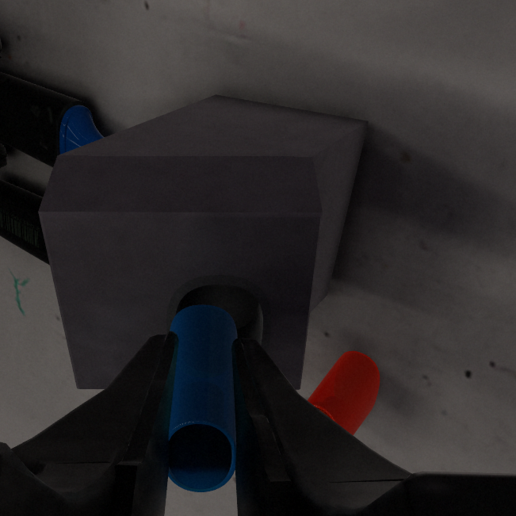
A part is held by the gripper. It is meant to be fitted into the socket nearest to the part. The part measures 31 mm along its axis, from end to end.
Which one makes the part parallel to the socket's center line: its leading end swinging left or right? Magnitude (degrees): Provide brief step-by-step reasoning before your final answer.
Leading end at (203, 344)
30 mm back along its center line: (199, 455)
If it were straight, that would be at (200, 456)
The difference has a component of 0.7 px left
At about 4.89 px/mm, that's 0.7 / 4.89 = 0.1 mm
Its tail end leans asin(0.1 / 30) = 0° that way
So: 0°

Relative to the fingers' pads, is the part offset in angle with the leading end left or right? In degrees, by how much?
0°

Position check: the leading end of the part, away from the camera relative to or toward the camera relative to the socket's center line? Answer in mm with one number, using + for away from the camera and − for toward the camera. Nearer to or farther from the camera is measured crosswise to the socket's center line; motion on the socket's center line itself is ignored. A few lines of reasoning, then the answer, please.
Leading end at (203, 344), socket at (218, 331)
Gap along the axis ≈ 7.6 mm
Pushed straight in, it lands at (204, 320)
Its miss has a component of 10.9 px toward the camera
Scale that way ≈ 2.73 px/mm
Offset = 10.9 / 2.73 = 4.0 mm
So: -4.0

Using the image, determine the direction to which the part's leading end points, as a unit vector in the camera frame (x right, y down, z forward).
[0.00, -0.64, 0.77]

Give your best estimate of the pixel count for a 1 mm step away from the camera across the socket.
2.7

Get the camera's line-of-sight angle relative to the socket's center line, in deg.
48°

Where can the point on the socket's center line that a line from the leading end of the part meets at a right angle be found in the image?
(218, 355)

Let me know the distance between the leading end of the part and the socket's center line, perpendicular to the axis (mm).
5.5 mm
